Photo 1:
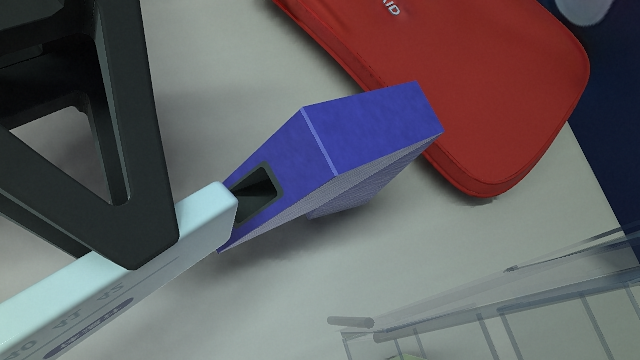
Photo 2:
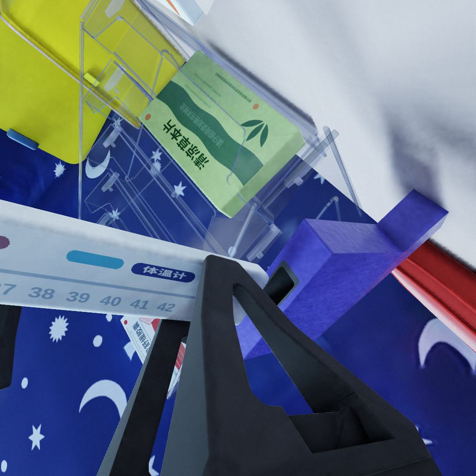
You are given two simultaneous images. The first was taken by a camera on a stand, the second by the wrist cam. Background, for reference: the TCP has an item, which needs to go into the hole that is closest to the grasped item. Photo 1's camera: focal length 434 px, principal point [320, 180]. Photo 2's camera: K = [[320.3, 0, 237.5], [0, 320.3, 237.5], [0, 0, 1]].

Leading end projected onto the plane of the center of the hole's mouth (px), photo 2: [268, 294]

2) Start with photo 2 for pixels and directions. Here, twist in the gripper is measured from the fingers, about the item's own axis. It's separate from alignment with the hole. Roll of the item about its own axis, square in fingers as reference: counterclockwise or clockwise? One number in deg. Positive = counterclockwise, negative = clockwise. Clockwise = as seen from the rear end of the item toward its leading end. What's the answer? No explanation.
19
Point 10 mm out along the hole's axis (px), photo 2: [255, 297]
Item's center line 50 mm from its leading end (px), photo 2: [148, 278]
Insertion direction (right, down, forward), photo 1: [0.69, -0.28, 0.67]
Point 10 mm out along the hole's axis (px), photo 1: [223, 205]
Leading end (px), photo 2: [252, 296]
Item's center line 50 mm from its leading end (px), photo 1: [65, 310]
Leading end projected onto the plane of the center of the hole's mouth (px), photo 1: [252, 199]

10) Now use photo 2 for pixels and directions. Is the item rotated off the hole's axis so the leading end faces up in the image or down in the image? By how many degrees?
Down, 12°

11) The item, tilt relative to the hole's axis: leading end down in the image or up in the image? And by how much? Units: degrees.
Down, 12°

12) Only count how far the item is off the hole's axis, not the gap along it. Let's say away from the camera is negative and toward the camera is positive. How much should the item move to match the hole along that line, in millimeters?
+1.9 mm

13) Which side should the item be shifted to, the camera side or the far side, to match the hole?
The camera side, 1.9 mm.
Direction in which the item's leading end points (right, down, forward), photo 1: [0.68, -0.47, 0.57]
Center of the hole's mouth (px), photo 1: [248, 195]

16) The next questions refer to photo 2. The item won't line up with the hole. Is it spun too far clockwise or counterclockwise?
It's spun 16° too far counterclockwise.

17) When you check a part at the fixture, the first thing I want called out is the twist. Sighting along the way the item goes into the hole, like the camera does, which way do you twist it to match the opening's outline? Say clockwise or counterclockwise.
clockwise
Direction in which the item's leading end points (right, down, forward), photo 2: [0.78, 0.23, 0.58]
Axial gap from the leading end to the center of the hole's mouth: 10.3 mm

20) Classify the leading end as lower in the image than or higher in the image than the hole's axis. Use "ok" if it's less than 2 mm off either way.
ok

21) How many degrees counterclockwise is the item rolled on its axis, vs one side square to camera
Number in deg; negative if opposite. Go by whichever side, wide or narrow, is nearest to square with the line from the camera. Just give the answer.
-30
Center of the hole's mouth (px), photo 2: [271, 295]
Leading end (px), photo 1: [226, 209]
